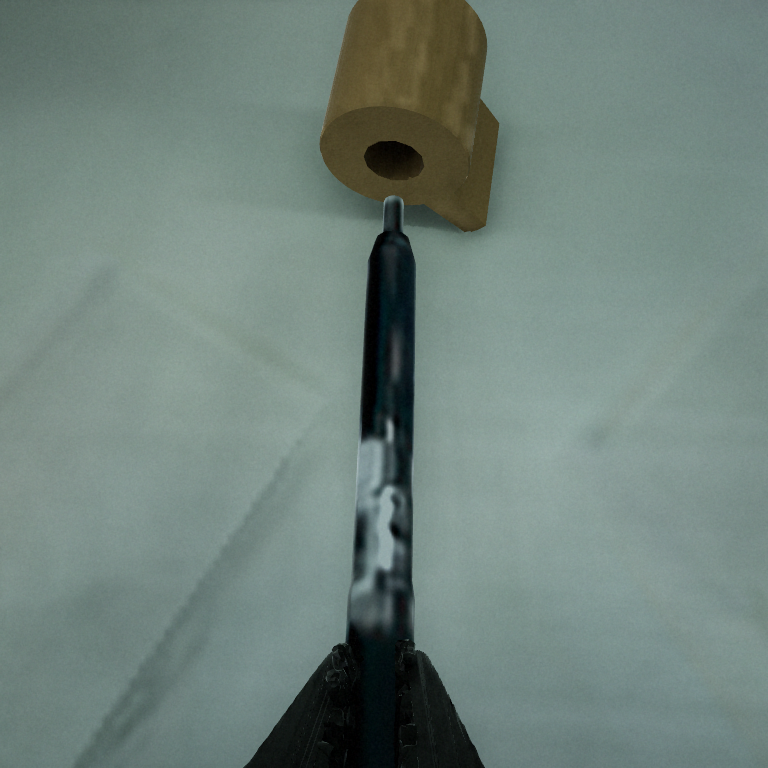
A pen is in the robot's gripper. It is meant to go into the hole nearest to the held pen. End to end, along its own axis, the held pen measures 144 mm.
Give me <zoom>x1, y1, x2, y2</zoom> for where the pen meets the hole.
<zoom>270, 140, 500, 370</zoom>
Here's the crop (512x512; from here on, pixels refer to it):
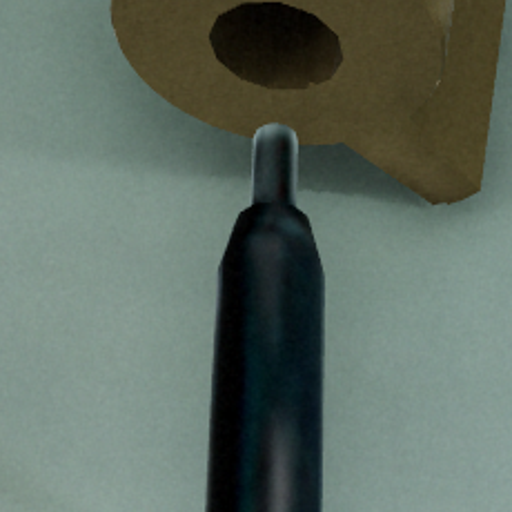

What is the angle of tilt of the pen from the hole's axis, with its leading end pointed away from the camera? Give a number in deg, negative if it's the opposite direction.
10

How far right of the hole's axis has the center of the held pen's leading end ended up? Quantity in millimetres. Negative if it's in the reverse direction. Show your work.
Leading end at (275, 138), hole at (275, 48)
Gap along the axis ≈ 10.4 mm
Pushed straight in, it lands at (291, 54)
Its miss has a component of 16.0 px right
Scale that way ≈ 9.46 px/mm
Offset = 16.0 / 9.46 = 1.7 mm
Final answer: 1.7

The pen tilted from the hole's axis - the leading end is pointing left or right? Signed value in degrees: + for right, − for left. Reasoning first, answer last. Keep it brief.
Leading end at (275, 138)
30 mm back along its center line: (267, 383)
If it were straight, that would be at (226, 404)
The difference has a component of 35.8 px right
At about 10.44 px/mm, that's 35.8 / 10.44 = 3.4 mm
Its back end leans asin(3.4 / 30) = 7° that way, so its leading end points left
Final answer: -7

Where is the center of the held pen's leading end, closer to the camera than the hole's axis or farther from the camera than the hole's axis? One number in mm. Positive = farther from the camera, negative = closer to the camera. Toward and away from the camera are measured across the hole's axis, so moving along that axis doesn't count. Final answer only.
0.5

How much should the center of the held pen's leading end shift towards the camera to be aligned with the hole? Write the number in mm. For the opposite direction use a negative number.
0.5
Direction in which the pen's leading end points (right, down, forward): [0.03, -0.90, 0.43]
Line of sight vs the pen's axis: 47 degrees
